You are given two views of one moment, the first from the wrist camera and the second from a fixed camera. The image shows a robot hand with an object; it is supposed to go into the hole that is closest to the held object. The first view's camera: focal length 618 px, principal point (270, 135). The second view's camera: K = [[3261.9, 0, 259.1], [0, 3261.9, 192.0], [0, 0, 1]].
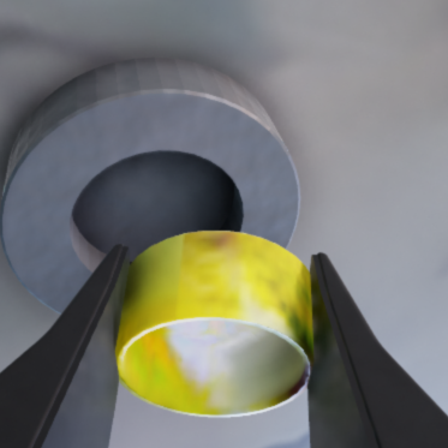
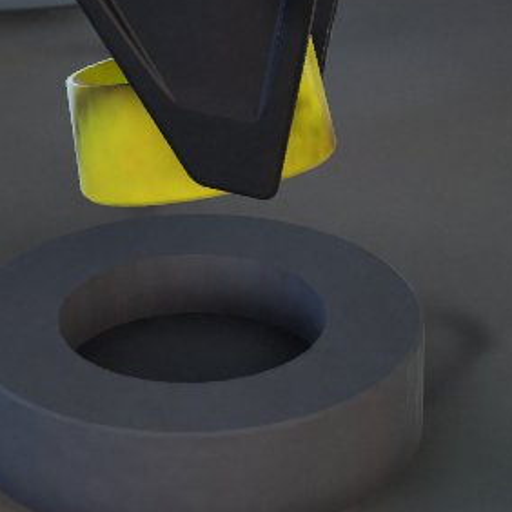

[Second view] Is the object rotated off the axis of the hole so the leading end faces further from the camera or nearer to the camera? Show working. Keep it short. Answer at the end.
If it were straight, the object would be seen about 64° from end-on
It's seen about 79° from end-on
Its rear end leans 79 - 64 = 15° further from the camera, so its leading end points nearer to the camera
=> Nearer
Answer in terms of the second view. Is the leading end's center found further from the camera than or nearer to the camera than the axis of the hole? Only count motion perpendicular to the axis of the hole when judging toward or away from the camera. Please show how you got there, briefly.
The second view: leading end at (210, 173), hole at (192, 316)
The first view: leading end at (220, 289), hole at (159, 224)
Let g be the gap along the axis, d the offset away from the second view's camera, and s the offset to the right in the second view
s ≈ 3.2 mm
In the second view it looks 21.2 mm out along the axis: 0.88 g + 0.48 d = 21.2
In the first view it looks 9.6 mm across the axis (right is positive): -1.0 d - 0.03 s = 9.6
Solving: g = 29.4 mm, d = -9.7 mm
=> Nearer
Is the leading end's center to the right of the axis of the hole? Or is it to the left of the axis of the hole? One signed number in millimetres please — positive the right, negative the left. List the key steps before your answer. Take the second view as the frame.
Leading end at (210, 173), hole at (192, 316)
Gap along the axis ≈ 29.4 mm
Pushed straight in, it lands at (213, 346)
Its miss has a component of 20.5 px to the right
Scale that way ≈ 6.49 px/mm
Offset = 20.5 / 6.49 = 3.2 mm
=> 3.2
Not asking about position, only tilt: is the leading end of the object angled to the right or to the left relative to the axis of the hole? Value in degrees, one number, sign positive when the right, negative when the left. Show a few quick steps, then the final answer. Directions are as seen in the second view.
Leading end at (210, 173)
10 mm back along its center line: (197, 108)
If it were straight, that would be at (209, 112)
The difference has a component of 11.1 px to the left
At about 6.76 px/mm, that's 11.1 / 6.76 = 1.6 mm
Its rear end leans asin(1.6 / 10) = 9° that way, so its leading end points to the right
=> 9
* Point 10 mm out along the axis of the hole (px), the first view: (164, 250)
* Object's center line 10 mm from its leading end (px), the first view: (217, 333)
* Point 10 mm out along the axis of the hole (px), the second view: (191, 259)
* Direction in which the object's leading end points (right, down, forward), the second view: [0.18, 0.96, 0.19]
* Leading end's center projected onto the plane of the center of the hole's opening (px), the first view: (197, 205)
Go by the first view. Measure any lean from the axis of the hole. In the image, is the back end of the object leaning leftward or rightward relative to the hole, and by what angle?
Leftward, 15°
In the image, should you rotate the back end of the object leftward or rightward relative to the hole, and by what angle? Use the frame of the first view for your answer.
Rightward, 15°
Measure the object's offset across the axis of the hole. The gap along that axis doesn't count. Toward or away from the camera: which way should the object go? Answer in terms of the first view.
Away from the camera
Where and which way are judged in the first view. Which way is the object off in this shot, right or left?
It's off to the right.
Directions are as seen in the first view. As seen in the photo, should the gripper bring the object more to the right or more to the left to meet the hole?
It should bring it more to the left.
